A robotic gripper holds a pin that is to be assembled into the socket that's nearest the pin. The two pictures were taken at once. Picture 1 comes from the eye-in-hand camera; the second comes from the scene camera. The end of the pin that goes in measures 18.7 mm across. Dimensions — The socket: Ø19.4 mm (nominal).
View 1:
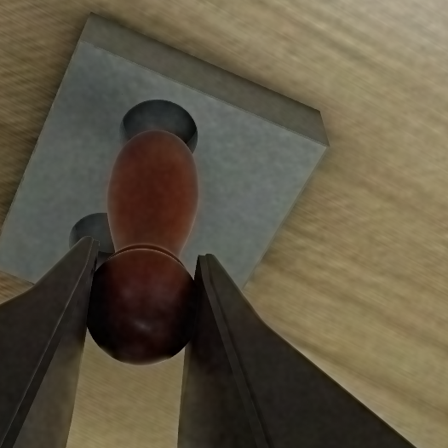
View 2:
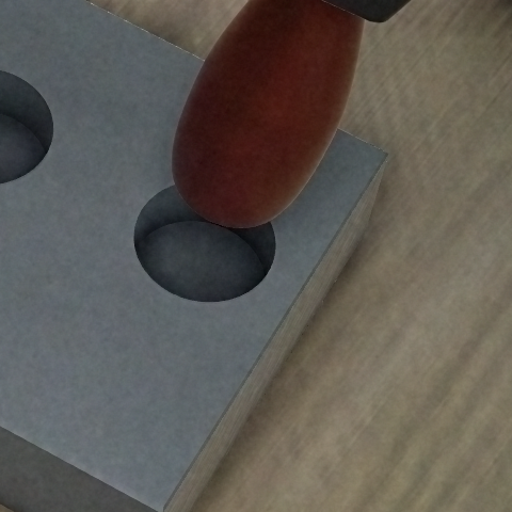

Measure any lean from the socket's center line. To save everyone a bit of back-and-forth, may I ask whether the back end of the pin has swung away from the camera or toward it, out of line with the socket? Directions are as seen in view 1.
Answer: Toward
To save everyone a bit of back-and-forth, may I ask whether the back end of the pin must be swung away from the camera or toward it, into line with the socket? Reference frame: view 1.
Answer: Away
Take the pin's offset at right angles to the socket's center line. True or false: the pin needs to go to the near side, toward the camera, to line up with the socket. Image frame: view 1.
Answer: False
